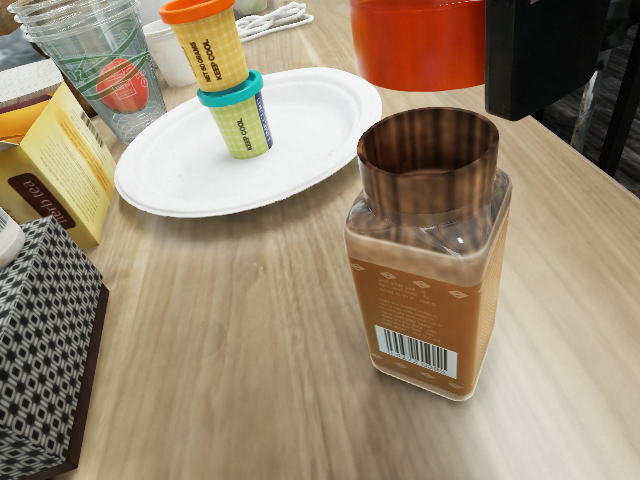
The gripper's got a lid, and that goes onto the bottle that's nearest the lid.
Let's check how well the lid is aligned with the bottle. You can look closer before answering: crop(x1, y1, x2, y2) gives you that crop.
crop(260, 0, 570, 310)
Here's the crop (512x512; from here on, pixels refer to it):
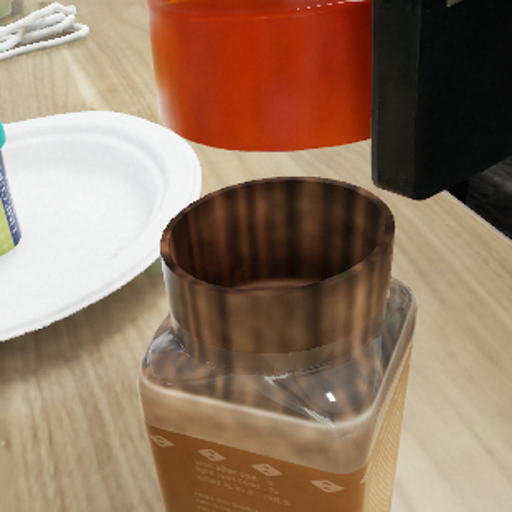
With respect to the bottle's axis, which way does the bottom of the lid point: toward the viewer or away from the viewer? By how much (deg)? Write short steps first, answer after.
Bottom at [309, 84]
10 mm back along its center line: [309, 9]
If it were straight, that would be at [310, 9]
The difference has a component of 0.0 px toward the viewer
At about 2.14 px/mm, that's 0.0 / 2.14 = 0.0 mm
Its top leans asin(0.0 / 10) = 0° that way
Answer: 0°
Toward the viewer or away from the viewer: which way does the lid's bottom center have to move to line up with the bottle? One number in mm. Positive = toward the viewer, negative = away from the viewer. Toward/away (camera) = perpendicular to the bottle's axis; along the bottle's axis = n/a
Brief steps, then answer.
Bottom at [309, 84], bottle at [271, 229]
Gap along the axis ≈ 20.5 mm
Pushed straight on, it lands at [308, 210]
Its miss has a component of 15.6 px away from the viewer
Scale that way ≈ 3.08 px/mm
Offset = 15.6 / 3.08 = 5.1 mm
Answer: 5.1
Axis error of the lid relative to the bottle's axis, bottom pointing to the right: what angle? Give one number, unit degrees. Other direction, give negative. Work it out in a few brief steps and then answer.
Bottom at [309, 84]
10 mm back along its center line: [309, 9]
If it were straight, that would be at [310, 9]
The difference has a component of 0.4 px to the left
At about 7.76 px/mm, that's 0.4 / 7.76 = 0.1 mm
Its top leans asin(0.1 / 10) = 1° that way, so its bottom points to the right
Answer: 1
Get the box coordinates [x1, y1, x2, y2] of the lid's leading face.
[160, 30, 480, 153]
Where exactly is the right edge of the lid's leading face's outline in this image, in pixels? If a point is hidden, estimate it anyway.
[478, 61]
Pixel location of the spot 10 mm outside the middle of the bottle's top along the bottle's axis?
[269, 172]
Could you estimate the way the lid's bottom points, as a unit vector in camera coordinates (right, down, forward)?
[0.20, 0.72, 0.66]
